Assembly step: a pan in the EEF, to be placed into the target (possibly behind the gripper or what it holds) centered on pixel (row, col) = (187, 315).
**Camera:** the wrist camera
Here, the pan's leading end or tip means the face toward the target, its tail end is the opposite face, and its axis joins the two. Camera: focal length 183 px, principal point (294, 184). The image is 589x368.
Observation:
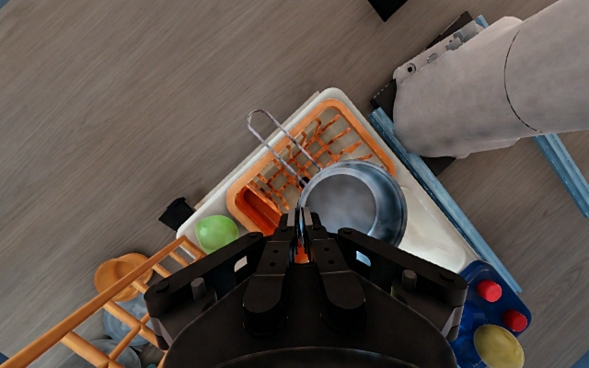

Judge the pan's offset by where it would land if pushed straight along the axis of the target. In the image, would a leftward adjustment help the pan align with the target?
Yes
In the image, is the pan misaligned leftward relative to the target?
No
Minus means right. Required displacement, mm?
24.0 mm
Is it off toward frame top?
No
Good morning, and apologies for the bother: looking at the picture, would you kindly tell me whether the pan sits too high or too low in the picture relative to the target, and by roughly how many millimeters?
Too low, by 23.4 mm
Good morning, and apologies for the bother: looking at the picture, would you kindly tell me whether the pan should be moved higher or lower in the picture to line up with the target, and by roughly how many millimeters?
Higher, by 23.4 mm
